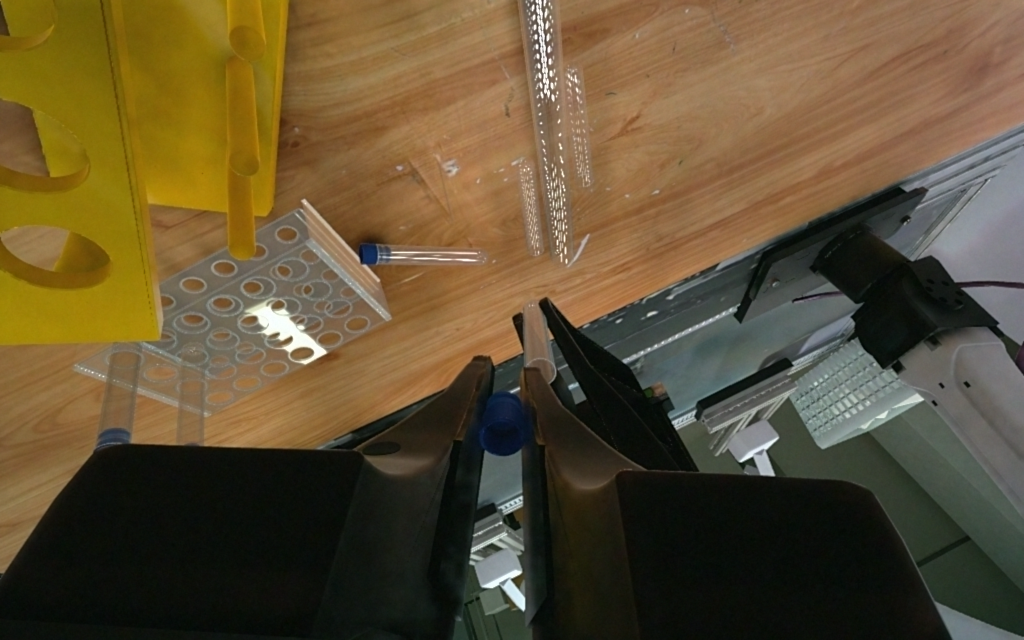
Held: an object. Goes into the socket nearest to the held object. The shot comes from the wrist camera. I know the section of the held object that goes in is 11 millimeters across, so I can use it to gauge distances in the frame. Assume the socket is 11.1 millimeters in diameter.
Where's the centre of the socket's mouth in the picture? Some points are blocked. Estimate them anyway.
(540, 372)
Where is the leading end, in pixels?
(504, 403)
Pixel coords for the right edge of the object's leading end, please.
(522, 403)
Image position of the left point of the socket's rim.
(525, 372)
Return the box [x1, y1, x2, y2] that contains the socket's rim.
[525, 358, 555, 385]
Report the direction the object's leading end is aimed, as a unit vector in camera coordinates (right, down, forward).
[0.02, -0.39, 0.92]
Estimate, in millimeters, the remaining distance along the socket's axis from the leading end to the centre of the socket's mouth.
30 mm
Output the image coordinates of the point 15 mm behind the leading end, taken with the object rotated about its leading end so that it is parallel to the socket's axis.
(503, 432)
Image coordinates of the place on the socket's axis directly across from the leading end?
(544, 417)
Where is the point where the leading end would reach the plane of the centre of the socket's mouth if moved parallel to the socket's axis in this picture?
(506, 360)
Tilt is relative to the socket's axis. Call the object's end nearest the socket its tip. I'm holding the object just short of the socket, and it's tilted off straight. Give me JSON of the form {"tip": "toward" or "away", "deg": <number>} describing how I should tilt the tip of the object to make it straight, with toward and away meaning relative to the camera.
{"tip": "away", "deg": 2}
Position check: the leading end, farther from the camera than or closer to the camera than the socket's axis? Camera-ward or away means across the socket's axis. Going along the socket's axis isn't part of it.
Closer
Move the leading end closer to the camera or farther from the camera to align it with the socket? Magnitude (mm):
Farther, 5 mm
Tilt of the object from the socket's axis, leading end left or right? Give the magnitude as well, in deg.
Right, 1°
